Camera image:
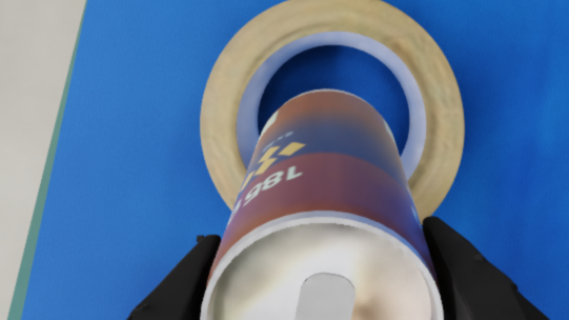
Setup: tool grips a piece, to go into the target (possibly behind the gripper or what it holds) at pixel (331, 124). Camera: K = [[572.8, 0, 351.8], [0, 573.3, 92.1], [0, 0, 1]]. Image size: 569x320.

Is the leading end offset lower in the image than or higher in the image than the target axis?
Lower

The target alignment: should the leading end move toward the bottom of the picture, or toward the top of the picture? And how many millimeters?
10.2 mm up

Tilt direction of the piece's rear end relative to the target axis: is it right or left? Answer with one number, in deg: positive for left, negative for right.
-0.9

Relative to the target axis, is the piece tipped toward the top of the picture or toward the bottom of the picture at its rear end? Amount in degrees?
15.9° down
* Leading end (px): (327, 152)
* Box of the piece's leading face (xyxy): [261, 89, 392, 211]
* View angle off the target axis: 2.5°
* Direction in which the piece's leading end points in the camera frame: [-0.03, -0.26, 0.97]

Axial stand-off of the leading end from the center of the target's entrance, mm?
Can't tell exactly when looking along the axis: roughly 4 to 29 mm. A look from the side would help.
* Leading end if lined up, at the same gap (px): (330, 125)
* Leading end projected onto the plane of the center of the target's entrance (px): (328, 149)
